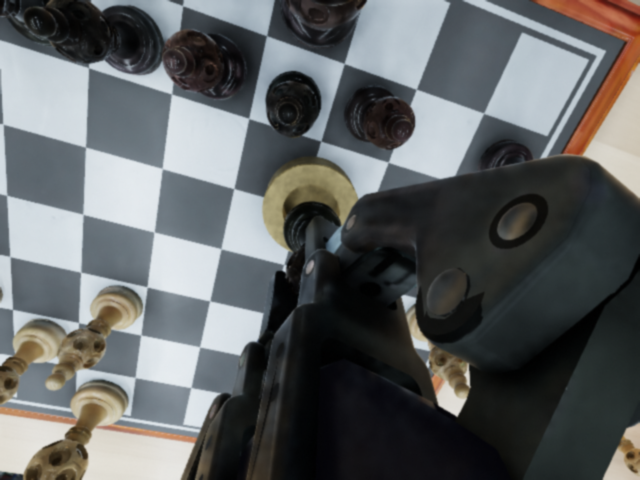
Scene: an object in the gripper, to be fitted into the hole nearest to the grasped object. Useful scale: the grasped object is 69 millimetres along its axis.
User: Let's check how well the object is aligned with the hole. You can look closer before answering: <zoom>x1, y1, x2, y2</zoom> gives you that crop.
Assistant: <zoom>260, 150, 370, 260</zoom>
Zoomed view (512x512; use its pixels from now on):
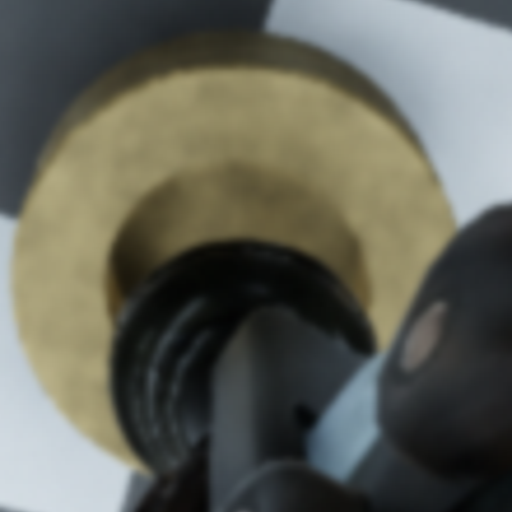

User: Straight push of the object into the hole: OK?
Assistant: No. Move the object 3 mm to the near side. Then push it straight in.
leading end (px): (246, 362)
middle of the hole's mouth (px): (238, 291)
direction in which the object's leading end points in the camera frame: [-0.03, -0.42, 0.91]
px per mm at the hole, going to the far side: 8.3
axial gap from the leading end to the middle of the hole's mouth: 15 mm
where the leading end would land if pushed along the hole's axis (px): (242, 312)
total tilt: 1 deg
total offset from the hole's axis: 3 mm
